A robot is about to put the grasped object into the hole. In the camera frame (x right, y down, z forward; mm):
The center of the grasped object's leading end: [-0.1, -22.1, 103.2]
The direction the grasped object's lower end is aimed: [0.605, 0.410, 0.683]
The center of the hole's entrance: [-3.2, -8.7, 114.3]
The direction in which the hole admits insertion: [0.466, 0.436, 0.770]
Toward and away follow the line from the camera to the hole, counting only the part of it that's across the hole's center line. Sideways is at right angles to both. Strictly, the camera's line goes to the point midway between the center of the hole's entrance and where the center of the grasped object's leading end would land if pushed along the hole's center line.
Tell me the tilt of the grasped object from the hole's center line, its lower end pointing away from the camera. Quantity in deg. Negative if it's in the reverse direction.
-6
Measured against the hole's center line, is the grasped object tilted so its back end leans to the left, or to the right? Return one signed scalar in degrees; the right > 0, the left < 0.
-7
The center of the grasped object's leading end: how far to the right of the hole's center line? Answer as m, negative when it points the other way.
+0.0120
